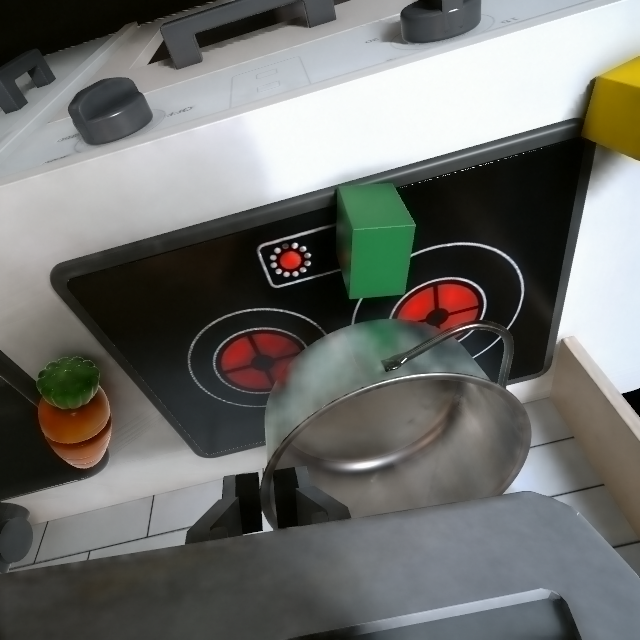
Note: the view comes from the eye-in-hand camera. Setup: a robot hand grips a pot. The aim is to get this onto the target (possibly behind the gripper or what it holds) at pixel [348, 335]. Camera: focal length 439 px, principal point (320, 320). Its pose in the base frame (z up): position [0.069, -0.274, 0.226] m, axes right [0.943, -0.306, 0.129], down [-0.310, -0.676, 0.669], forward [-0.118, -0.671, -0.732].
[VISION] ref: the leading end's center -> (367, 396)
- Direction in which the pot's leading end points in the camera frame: [-0.18, -0.55, 0.81]
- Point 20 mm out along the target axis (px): (354, 359)
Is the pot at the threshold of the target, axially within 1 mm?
No
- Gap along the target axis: 49 mm
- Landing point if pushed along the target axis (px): (351, 332)
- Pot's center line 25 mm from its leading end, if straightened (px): (378, 437)
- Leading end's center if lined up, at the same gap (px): (364, 400)
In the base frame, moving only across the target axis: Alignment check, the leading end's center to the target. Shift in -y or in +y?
-y
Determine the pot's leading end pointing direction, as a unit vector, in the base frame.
[-0.09, -0.12, -0.99]
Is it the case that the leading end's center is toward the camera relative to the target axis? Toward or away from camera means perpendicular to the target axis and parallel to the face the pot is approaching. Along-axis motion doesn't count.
Yes
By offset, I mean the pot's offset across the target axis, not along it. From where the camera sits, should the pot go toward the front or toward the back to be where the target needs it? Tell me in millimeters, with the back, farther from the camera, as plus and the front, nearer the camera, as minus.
+2 mm
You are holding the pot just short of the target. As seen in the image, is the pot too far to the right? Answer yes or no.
Yes
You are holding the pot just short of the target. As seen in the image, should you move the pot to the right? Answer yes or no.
No
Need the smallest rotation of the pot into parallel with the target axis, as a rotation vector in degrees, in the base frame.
[7, -5, 0]
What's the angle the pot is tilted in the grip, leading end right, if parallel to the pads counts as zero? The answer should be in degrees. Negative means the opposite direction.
0
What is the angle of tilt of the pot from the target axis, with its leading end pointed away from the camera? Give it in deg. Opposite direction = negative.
7
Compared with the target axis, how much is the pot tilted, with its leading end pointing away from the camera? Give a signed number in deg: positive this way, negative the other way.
7
